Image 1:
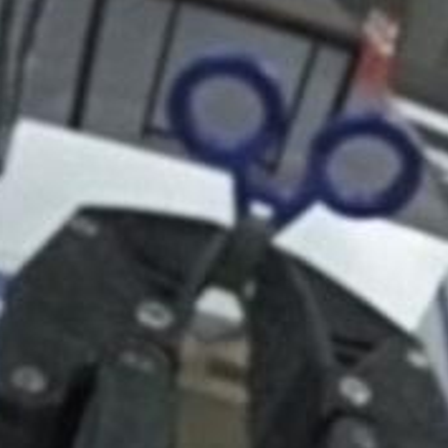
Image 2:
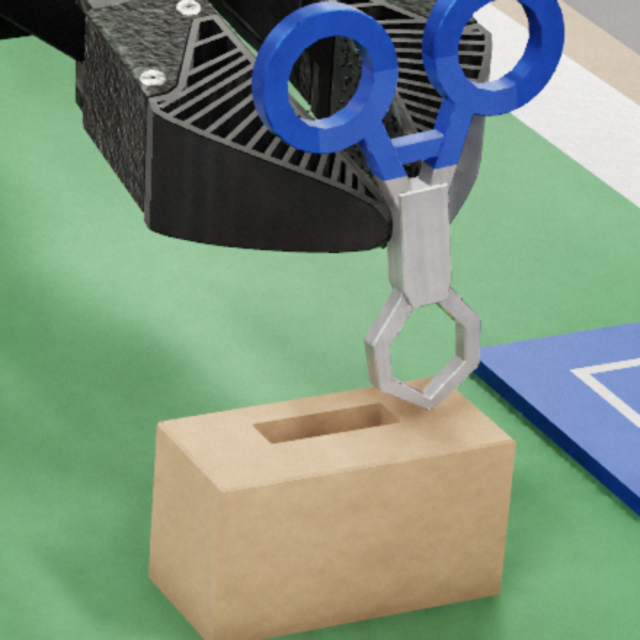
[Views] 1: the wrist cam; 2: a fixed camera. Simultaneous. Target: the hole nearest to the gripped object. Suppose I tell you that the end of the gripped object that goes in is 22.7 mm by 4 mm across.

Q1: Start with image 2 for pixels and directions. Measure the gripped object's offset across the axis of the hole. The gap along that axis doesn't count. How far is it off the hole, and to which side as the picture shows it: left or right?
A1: 18 mm to the right
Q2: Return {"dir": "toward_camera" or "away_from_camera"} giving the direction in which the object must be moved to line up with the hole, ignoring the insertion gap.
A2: {"dir": "toward_camera"}
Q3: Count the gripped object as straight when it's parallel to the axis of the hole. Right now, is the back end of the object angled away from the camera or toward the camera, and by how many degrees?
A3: Away from the camera, 2 degrees
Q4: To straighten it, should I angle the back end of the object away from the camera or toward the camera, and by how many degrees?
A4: Toward the camera, 2 degrees
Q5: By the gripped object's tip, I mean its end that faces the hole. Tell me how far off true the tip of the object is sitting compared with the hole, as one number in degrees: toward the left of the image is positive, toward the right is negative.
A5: -7°
